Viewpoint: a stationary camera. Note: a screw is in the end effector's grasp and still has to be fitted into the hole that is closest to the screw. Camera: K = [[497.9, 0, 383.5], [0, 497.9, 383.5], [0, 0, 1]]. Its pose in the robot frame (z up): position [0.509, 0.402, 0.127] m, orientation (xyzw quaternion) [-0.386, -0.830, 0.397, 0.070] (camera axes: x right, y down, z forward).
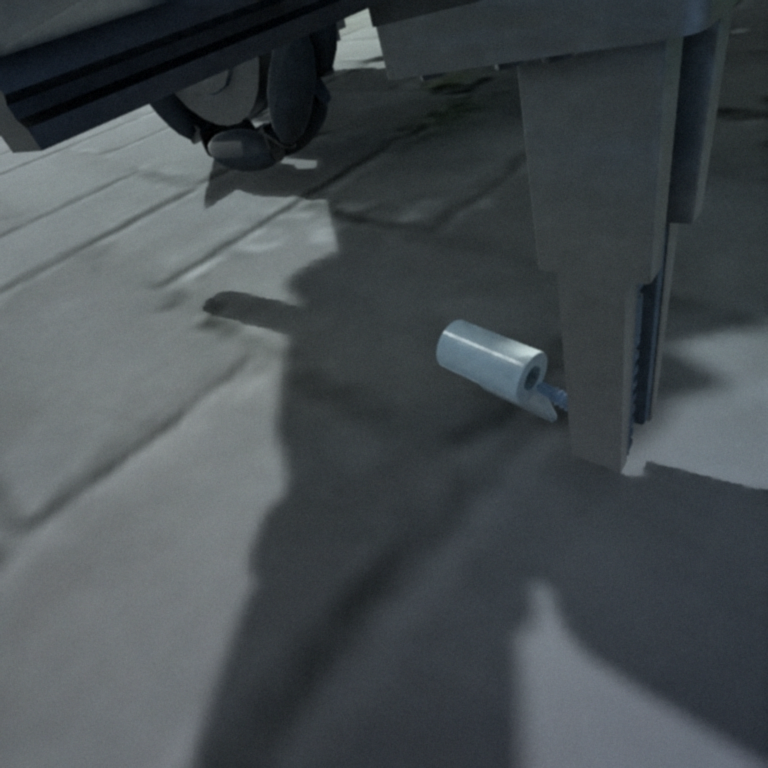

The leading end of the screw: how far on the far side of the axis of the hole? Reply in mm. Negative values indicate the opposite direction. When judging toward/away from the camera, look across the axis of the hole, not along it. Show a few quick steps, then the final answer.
Leading end at (535, 384), hole at (532, 378)
Gap along the axis ≈ 0.0 mm
Pushed straight in, it lands at (535, 384)
Its miss has a component of 5.6 px away from the camera
Scale that way ≈ 1.43 px/mm
Offset = 5.6 / 1.43 = 3.9 mm
Answer: 3.9
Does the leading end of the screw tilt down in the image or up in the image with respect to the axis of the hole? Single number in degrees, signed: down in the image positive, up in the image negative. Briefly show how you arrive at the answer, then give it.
Leading end at (535, 384)
10 mm back along its center line: (568, 402)
If it were straight, that would be at (568, 399)
The difference has a component of 3.3 px down in the image
At about 3.76 px/mm, that's 3.3 / 3.76 = 0.9 mm
Its rear end leans asin(0.9 / 10) = 5° that way, so its leading end points up in the image
Answer: -5
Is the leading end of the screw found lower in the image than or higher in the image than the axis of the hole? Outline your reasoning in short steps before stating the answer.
Leading end at (535, 384), hole at (532, 378)
Gap along the axis ≈ 0.0 mm
Pushed straight in, it lands at (535, 384)
Its miss has a component of 4.6 px down in the image
Scale that way ≈ 3.66 px/mm
Offset = 4.6 / 3.66 = 1.3 mm
Answer: lower
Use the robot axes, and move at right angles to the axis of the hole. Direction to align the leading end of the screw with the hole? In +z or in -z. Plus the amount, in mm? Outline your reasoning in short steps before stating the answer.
Move down in the image ≈ -1.3 mm, along [0.75, 0.00, -0.66]
Move away from the camera ≈ -3.9 mm, along [-0.66, 0.00, -0.75]
z: -1.3 × -0.66 + -3.9 × -0.75 = 3.8 mm
Answer: 3.8 mm +z
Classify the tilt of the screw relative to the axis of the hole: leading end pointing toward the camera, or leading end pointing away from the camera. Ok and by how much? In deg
7° toward
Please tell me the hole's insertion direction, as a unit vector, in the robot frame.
[0.00, -1.00, 0.00]
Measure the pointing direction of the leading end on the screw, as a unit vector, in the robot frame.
[0.02, -0.99, 0.15]
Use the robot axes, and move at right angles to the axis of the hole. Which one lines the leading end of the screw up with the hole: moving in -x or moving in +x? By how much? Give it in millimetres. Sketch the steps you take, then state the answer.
Move down in the image ≈ -1.3 mm, along [0.75, 0.00, -0.66]
Move away from the camera ≈ -3.9 mm, along [-0.66, 0.00, -0.75]
x: -1.3 × 0.75 + -3.9 × -0.66 = 1.6 mm
Answer: 1.6 mm +x
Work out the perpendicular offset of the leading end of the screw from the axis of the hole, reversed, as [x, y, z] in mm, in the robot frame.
[1.6, 0.0, 3.8]
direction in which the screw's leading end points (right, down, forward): [-0.73, -0.48, 0.49]
